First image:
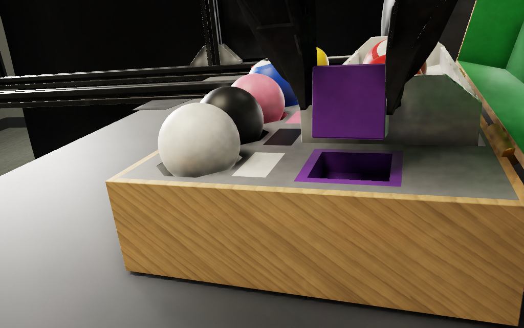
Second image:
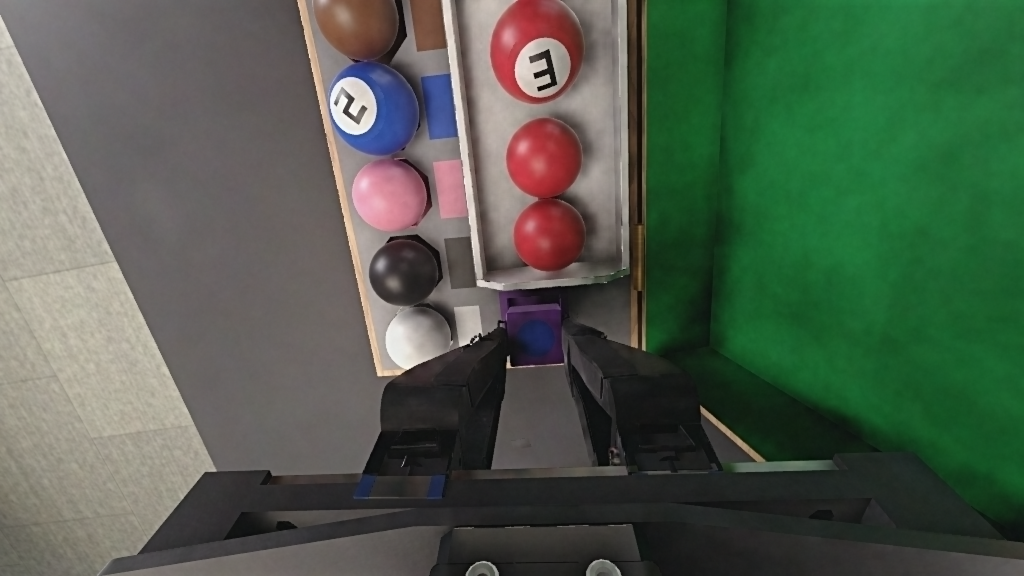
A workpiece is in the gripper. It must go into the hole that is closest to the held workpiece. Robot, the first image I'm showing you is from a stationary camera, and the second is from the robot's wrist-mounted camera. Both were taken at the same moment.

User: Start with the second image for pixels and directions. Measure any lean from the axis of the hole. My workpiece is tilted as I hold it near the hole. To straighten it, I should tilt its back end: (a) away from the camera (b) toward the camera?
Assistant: a
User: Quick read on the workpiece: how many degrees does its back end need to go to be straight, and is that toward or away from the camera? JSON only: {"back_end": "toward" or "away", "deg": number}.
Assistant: {"back_end": "away", "deg": 13}
